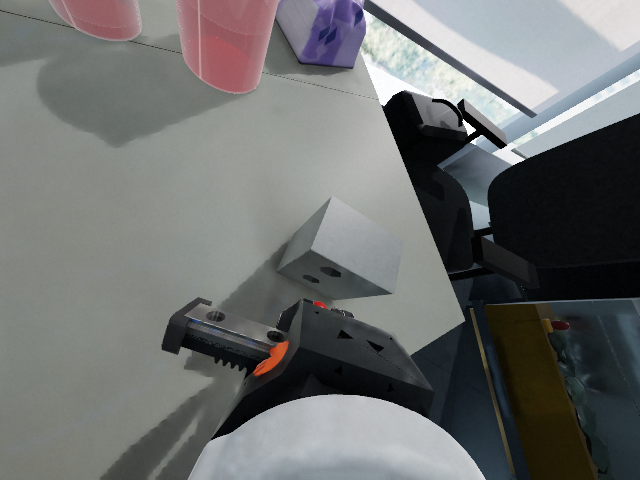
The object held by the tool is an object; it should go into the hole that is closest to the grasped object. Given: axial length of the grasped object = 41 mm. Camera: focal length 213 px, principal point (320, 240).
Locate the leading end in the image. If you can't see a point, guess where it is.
(320, 302)

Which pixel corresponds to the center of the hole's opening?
(330, 272)

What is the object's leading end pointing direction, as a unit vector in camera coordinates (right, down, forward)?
[0.27, -0.81, 0.53]

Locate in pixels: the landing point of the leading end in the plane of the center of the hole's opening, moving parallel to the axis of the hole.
(330, 273)
